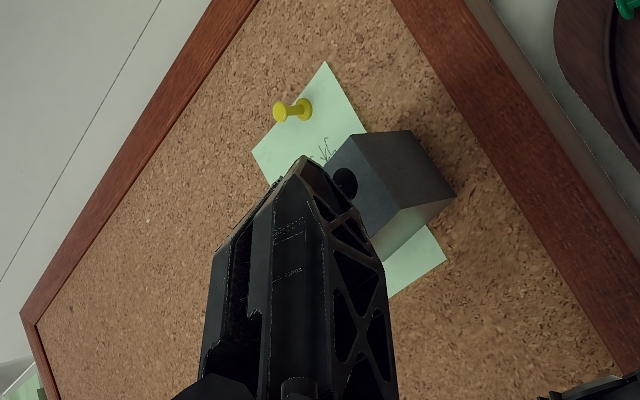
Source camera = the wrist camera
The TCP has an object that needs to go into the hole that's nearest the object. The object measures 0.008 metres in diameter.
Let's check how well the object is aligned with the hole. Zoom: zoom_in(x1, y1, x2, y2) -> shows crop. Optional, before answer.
zoom_in(300, 150, 400, 250)
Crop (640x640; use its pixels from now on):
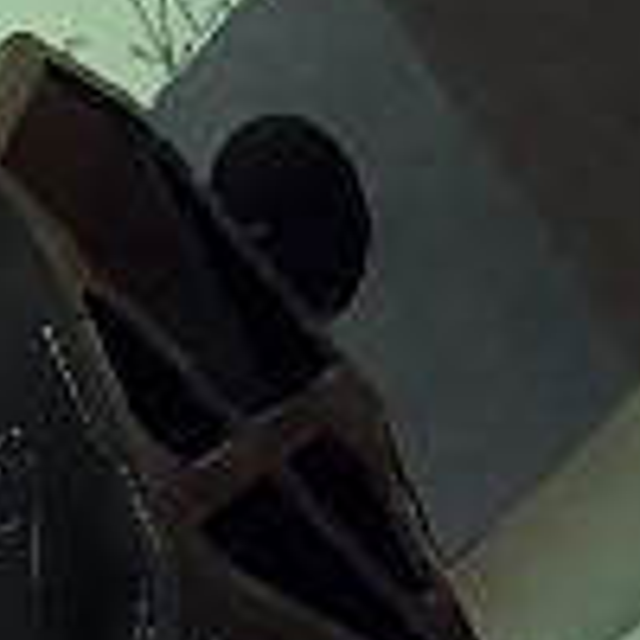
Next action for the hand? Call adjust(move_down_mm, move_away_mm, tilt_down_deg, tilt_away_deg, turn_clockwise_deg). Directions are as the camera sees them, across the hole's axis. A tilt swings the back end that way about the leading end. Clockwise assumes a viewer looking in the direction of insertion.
adjust(0.0, -0.2, -3, 9, 0)
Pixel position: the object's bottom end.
(267, 227)
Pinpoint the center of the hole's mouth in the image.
(285, 223)
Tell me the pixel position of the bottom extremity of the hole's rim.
(303, 333)
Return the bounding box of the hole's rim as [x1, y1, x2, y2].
[204, 113, 369, 333]
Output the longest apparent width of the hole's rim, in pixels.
222 px
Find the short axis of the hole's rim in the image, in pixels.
163 px
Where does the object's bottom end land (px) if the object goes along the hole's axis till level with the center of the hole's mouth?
(282, 225)
